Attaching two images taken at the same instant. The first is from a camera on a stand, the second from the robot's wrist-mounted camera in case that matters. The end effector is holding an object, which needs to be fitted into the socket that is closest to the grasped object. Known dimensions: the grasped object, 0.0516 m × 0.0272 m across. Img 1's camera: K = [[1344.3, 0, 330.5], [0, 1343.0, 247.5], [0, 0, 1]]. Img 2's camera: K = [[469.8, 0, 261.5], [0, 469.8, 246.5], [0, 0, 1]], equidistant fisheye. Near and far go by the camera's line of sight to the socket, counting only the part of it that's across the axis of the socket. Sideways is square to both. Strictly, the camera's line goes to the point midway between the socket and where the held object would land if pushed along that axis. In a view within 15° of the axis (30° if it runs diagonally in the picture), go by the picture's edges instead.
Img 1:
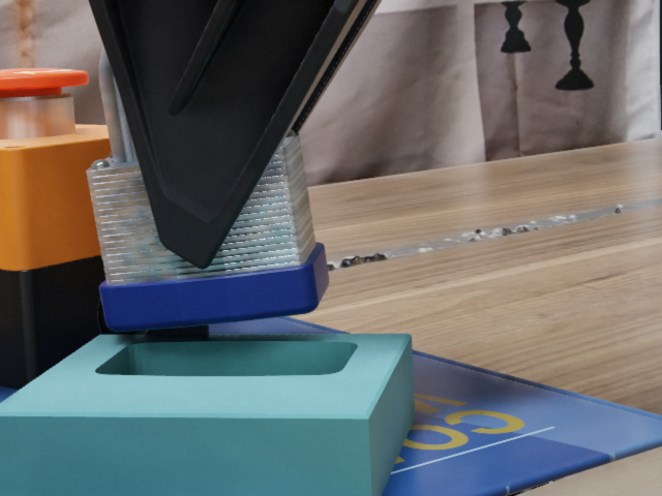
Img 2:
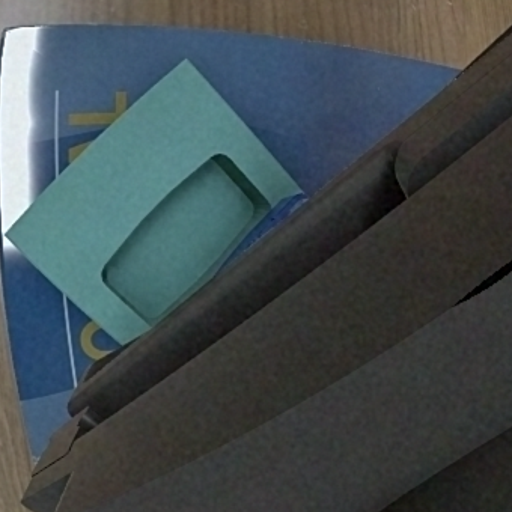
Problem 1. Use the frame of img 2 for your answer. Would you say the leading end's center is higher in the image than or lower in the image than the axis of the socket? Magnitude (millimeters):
2.0 mm lower
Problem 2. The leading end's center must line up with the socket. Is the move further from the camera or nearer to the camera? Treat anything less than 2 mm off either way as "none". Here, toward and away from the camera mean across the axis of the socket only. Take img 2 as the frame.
nearer
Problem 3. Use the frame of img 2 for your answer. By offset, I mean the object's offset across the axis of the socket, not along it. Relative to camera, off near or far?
Far
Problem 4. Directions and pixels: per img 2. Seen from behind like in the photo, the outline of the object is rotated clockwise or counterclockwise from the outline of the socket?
counterclockwise
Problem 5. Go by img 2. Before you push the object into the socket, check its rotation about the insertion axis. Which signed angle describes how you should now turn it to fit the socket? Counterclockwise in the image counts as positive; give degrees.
-2°
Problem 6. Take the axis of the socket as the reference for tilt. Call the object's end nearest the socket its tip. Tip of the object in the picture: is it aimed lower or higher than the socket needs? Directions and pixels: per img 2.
lower
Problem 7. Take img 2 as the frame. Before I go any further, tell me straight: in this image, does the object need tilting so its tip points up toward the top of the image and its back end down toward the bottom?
Yes
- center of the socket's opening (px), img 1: (228, 357)
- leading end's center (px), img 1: (220, 310)
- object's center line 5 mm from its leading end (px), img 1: (217, 290)
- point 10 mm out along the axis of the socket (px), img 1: (225, 314)
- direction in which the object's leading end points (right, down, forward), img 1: [0.14, 0.96, 0.22]
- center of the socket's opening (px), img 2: (189, 241)
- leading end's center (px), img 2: (262, 277)
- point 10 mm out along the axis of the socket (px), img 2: (198, 244)
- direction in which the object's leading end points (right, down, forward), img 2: [-0.39, 0.01, 0.92]
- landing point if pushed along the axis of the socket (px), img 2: (256, 274)
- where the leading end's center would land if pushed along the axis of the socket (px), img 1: (222, 332)
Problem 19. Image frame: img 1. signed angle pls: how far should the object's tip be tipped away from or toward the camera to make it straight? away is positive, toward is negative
-3°
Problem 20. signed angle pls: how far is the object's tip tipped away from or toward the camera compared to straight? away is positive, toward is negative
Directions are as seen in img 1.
+3°
